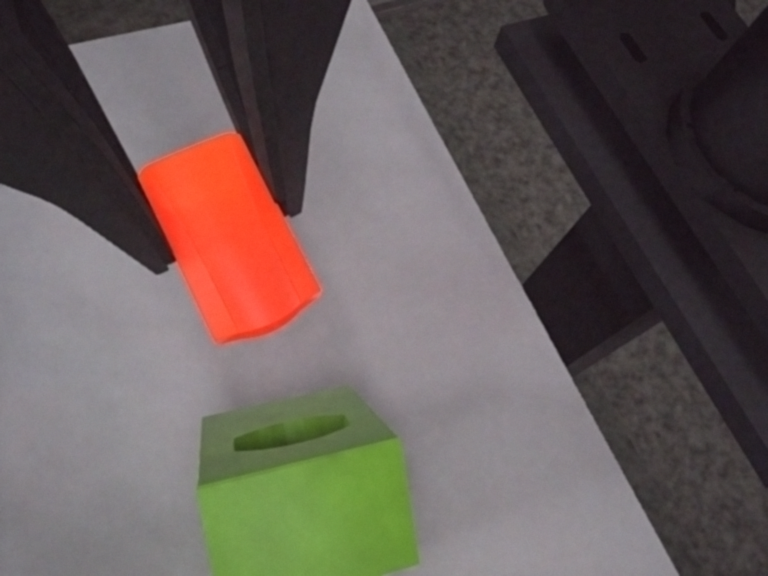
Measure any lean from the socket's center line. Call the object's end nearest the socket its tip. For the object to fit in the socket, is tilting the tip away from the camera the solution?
Yes
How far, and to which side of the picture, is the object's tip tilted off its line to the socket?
16° to the right
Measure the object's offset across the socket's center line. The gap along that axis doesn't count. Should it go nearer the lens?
No
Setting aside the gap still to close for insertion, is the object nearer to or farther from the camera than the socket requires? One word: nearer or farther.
nearer
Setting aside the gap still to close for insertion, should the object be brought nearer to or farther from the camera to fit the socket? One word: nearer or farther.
farther
